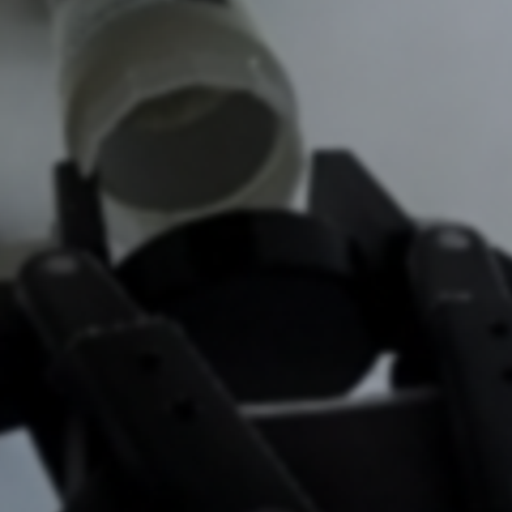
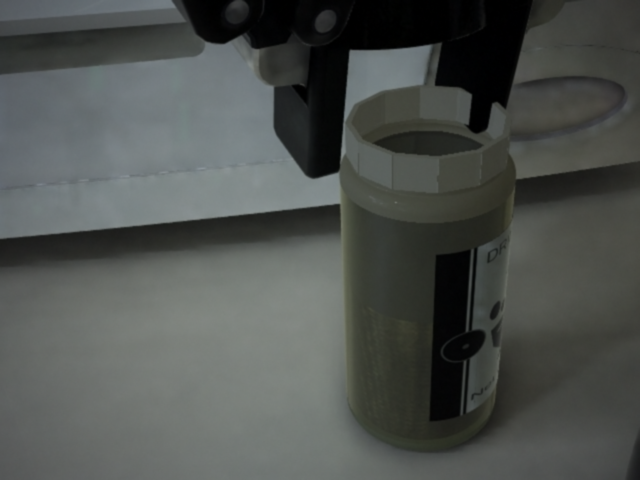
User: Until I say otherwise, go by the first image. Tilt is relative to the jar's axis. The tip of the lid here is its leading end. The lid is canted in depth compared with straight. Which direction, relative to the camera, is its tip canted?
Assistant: Toward the camera
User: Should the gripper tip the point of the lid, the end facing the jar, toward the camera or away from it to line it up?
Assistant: Away from it
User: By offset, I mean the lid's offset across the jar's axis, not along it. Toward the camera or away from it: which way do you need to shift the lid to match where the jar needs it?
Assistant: Toward
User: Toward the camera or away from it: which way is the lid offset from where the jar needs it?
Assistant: Away
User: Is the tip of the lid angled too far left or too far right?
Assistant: Too far right
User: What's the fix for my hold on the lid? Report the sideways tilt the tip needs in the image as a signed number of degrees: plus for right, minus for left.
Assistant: -2.4°
